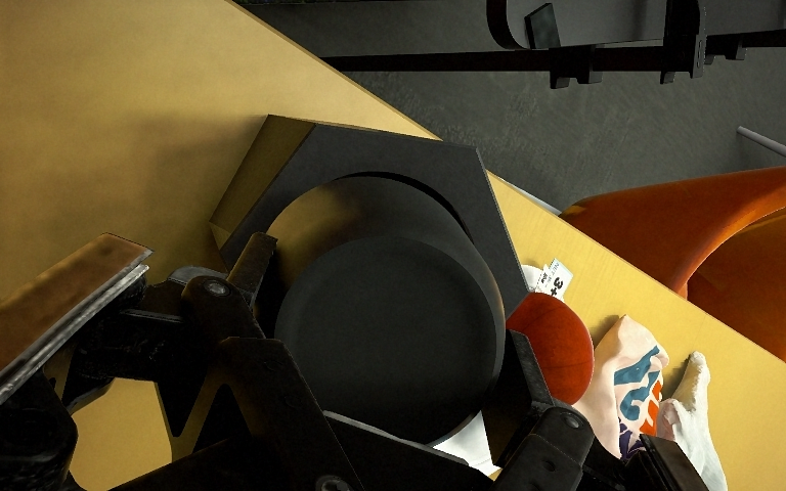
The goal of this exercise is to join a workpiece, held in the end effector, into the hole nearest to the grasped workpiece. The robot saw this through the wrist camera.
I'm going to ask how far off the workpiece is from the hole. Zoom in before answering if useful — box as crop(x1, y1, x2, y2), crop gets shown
crop(130, 0, 590, 460)
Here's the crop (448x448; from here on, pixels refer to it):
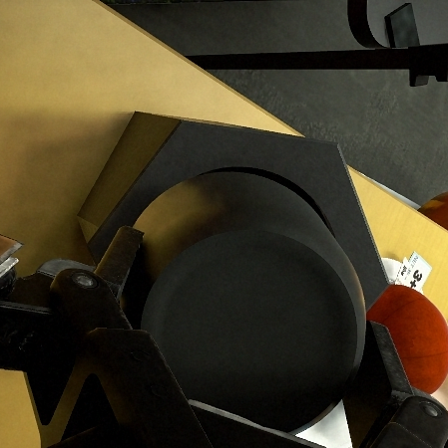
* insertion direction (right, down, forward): [-0.05, -0.19, 0.98]
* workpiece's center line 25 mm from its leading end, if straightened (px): [232, 301]

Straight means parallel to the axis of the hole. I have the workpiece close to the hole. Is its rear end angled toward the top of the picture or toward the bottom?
Top

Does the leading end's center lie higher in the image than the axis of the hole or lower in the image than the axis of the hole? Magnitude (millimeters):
0.5 mm higher

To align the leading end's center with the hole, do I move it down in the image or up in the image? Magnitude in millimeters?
0.5 mm down
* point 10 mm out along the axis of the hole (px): [241, 271]
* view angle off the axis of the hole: 13 degrees
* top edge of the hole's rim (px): [240, 164]
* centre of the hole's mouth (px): [241, 265]

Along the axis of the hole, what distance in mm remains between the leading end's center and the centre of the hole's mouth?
Hard to tell when looking along the axis: about 13 to 38 mm. A look from the side would help.
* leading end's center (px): [232, 281]
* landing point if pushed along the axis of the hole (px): [231, 264]
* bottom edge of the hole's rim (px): [241, 359]
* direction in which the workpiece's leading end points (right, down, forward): [-0.10, -0.12, 0.99]
